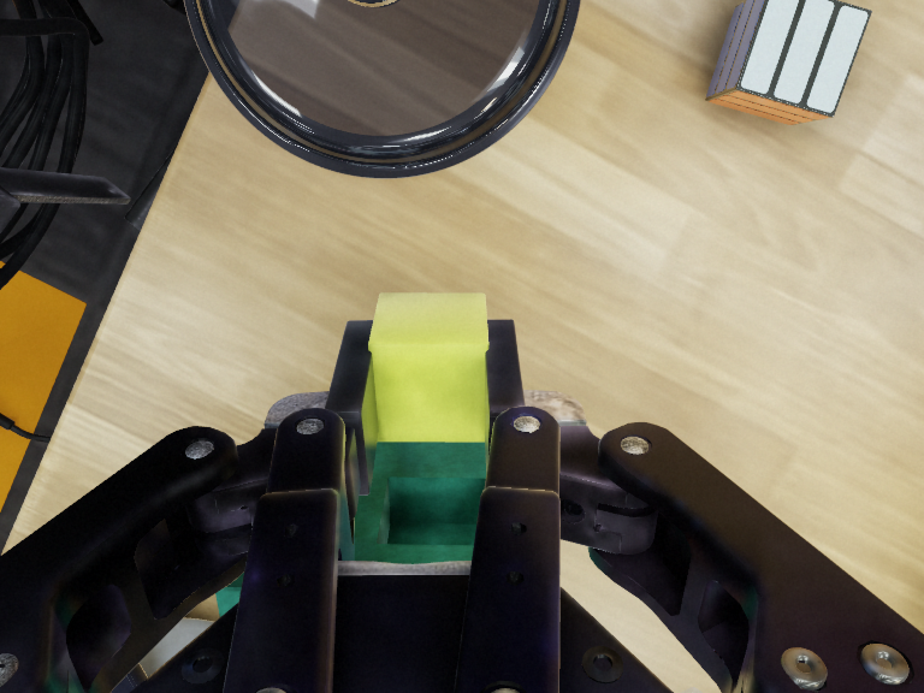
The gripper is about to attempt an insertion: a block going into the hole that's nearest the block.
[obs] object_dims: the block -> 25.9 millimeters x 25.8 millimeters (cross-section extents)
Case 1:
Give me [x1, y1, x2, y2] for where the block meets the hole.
[240, 230, 610, 600]
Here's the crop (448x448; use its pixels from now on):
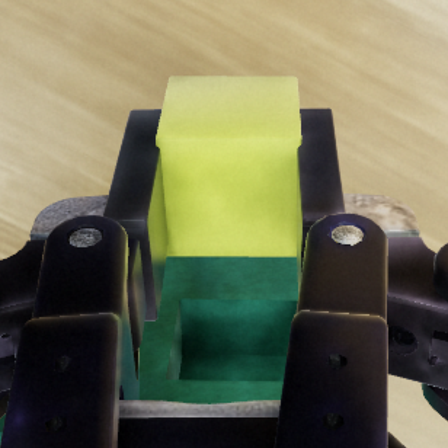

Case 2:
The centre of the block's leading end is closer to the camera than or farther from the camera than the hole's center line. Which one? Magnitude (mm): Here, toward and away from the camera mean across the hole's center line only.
5.0 mm farther

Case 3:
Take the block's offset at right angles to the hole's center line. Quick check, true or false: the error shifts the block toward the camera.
False

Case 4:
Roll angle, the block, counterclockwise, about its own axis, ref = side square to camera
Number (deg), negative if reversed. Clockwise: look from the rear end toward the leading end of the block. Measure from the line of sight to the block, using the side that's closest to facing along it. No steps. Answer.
-3

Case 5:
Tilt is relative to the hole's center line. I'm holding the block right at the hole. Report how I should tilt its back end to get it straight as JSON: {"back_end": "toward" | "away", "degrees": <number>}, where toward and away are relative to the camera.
{"back_end": "away", "degrees": 3}

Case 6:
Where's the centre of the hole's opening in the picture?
(236, 337)

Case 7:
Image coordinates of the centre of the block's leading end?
(233, 219)

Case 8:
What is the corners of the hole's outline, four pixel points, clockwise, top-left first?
(179, 298), (299, 300), (301, 382), (165, 379)

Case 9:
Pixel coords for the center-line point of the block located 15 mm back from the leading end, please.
(232, 156)

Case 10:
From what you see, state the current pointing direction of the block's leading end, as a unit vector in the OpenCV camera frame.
[0.00, 0.87, 0.49]

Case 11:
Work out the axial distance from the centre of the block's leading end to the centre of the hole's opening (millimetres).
26.0

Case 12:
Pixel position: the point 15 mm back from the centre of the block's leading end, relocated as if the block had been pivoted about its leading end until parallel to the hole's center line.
(232, 154)

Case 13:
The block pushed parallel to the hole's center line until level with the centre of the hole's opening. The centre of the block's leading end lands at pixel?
(234, 323)
